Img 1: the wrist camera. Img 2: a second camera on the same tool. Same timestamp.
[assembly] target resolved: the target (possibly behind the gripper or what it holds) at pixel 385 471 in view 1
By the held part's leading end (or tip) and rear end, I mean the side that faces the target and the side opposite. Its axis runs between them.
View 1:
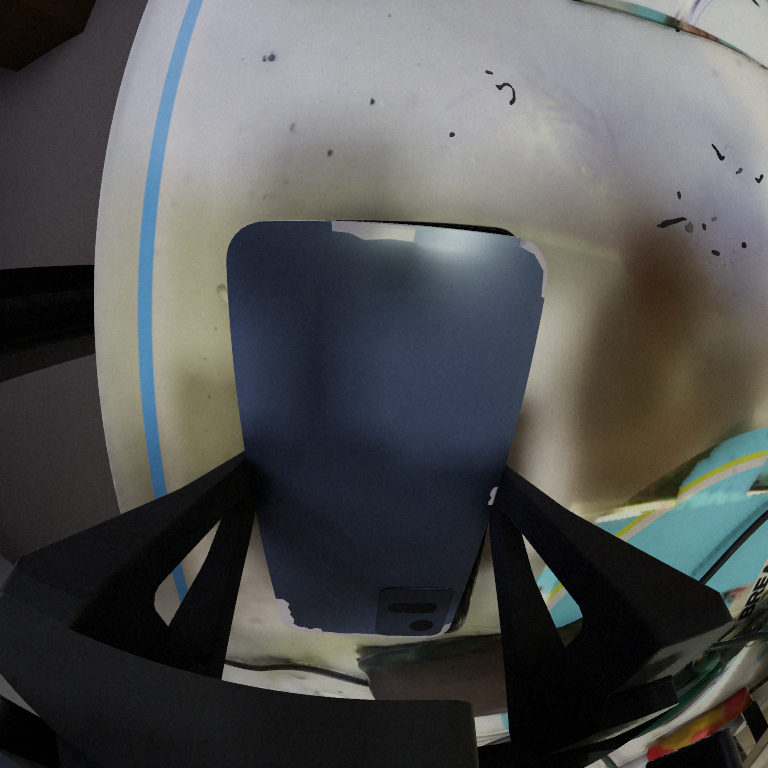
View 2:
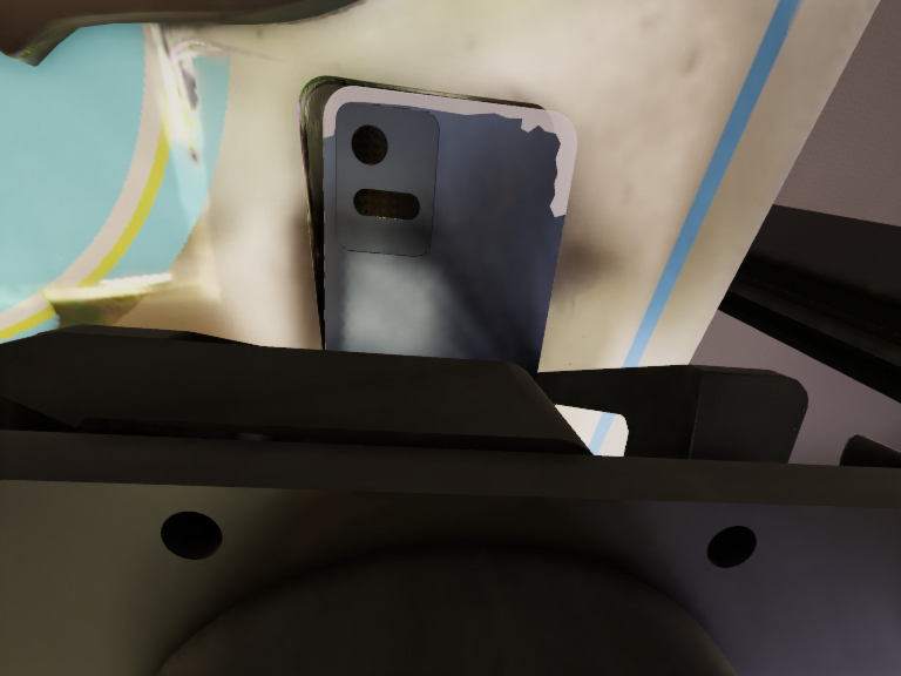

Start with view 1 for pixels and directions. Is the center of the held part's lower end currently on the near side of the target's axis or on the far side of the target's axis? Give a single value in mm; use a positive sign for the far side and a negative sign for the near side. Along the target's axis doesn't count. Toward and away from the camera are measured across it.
0.6
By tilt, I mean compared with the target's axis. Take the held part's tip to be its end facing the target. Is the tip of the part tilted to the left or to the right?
The tip is tilted to the left.
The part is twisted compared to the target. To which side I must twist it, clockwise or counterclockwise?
Counterclockwise
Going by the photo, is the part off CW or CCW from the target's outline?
It's off 2° CW.
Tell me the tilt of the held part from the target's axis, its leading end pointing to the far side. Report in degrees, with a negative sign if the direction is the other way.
-10
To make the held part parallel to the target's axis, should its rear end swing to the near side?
yes
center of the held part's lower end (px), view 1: (372, 508)
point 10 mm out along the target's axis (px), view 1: (381, 485)
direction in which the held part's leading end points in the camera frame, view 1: [0.00, -0.44, 0.90]
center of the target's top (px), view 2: (423, 340)
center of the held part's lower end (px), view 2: (433, 372)
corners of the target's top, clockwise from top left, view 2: (291, 69), (564, 103), (490, 476), (333, 490)
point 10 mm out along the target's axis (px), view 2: (426, 353)
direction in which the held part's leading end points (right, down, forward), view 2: [-0.05, -0.30, 0.95]
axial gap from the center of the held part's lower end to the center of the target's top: 23.6 mm
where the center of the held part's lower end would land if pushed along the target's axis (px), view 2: (425, 339)
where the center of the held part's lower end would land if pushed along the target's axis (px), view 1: (383, 472)
